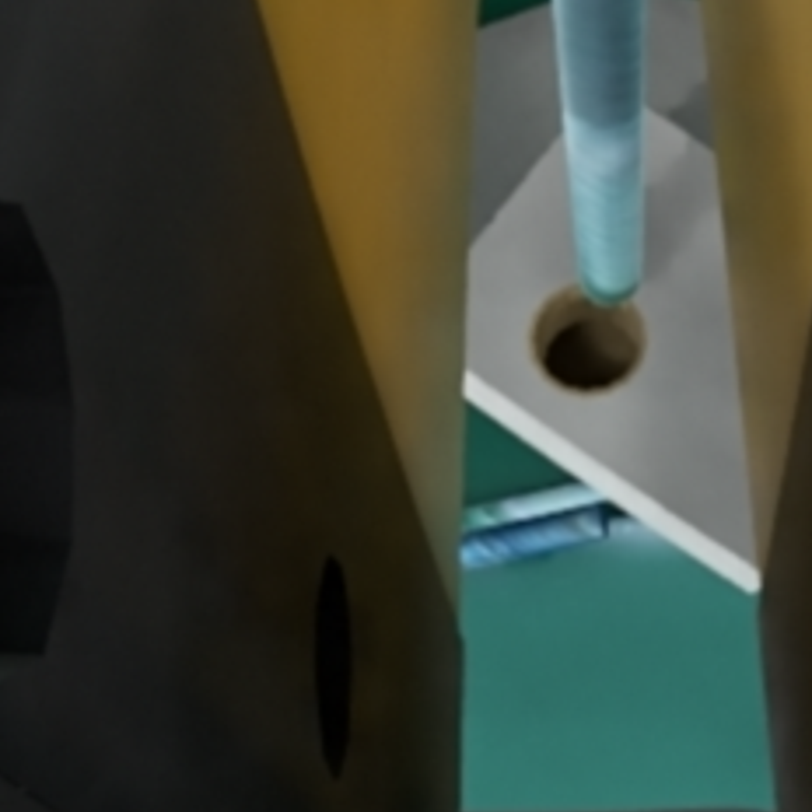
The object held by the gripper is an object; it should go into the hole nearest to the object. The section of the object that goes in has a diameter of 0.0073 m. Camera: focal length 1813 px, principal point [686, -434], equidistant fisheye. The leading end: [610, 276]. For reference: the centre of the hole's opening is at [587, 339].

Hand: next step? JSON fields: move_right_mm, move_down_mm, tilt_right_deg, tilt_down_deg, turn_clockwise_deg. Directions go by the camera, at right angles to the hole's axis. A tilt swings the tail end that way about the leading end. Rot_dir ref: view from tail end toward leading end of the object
{"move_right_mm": -2.7, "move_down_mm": 7.2, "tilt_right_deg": 0, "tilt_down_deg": 4, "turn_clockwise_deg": 0}
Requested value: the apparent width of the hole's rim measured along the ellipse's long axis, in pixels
109
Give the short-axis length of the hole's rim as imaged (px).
102
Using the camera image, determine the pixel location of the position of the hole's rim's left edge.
[532, 338]
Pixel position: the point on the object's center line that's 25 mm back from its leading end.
[607, 210]
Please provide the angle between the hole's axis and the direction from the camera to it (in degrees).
10
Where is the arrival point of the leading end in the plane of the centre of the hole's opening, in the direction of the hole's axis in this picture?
[610, 282]
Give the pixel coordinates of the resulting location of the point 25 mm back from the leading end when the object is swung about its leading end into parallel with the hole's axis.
[605, 227]
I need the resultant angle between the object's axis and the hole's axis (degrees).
4
